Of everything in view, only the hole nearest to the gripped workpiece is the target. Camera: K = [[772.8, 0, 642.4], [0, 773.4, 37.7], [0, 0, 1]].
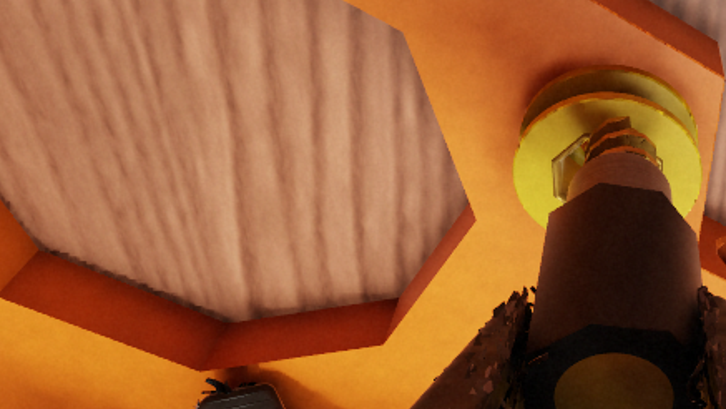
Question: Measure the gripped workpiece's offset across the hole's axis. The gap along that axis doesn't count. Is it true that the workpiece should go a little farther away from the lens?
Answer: Yes
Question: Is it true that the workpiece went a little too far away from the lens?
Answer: No
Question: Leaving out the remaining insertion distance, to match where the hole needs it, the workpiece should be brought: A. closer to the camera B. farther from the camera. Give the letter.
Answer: B
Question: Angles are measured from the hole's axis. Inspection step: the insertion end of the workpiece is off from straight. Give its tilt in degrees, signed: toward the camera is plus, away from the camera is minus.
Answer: -6°
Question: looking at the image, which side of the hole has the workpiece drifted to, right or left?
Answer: right
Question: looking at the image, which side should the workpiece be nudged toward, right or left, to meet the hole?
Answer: left
